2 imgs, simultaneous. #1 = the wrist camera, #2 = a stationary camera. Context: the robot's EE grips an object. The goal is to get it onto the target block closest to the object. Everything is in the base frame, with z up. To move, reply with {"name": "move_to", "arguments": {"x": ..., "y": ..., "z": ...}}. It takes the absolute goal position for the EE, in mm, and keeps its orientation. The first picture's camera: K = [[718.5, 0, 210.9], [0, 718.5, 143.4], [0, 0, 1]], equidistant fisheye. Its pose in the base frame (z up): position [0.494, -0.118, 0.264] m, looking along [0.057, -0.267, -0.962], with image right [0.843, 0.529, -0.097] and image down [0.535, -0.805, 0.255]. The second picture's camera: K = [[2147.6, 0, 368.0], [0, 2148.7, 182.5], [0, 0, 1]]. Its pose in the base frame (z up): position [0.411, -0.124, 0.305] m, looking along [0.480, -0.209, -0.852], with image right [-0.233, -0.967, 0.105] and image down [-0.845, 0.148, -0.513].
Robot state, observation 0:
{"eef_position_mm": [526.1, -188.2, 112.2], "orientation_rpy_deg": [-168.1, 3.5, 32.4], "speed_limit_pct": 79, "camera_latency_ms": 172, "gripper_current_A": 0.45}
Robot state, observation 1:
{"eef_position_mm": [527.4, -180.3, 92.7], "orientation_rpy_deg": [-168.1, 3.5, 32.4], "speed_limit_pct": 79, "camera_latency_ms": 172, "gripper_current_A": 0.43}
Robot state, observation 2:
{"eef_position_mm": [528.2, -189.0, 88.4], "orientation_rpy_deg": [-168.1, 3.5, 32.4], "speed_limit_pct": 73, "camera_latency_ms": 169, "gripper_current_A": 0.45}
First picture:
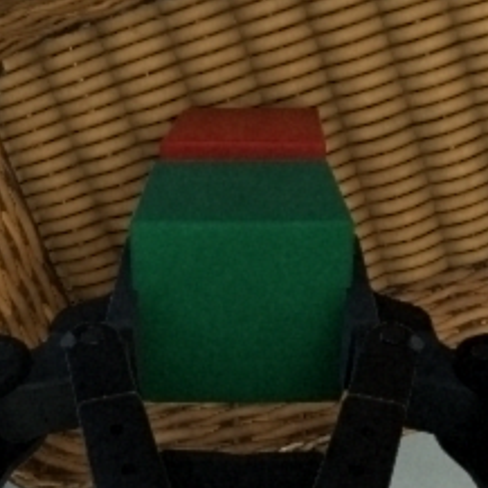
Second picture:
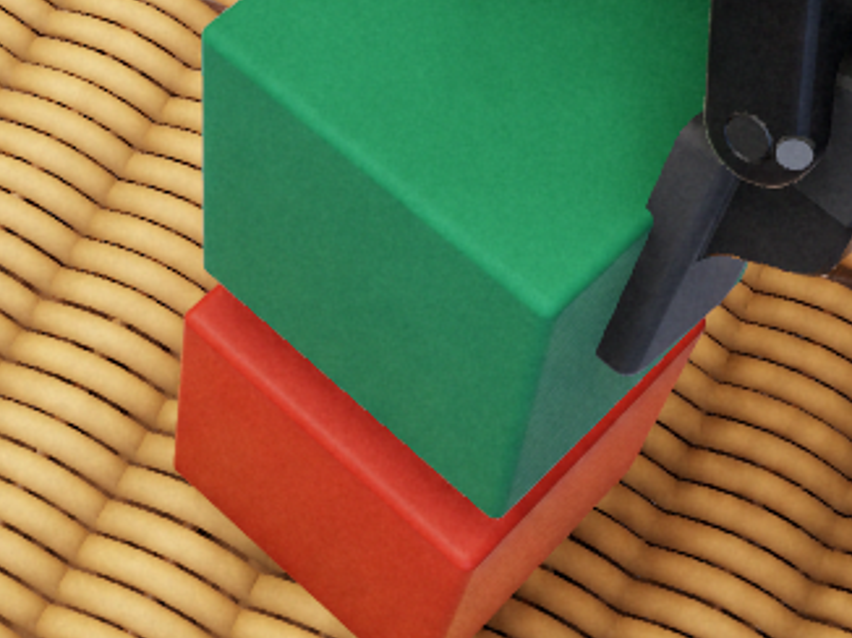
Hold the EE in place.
{"name": "move_to", "arguments": {"x": 528.2, "y": -189.0, "z": 88.4}}

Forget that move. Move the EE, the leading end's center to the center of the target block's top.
{"name": "move_to", "arguments": {"x": 527.1, "y": -186.8, "z": 80.0}}
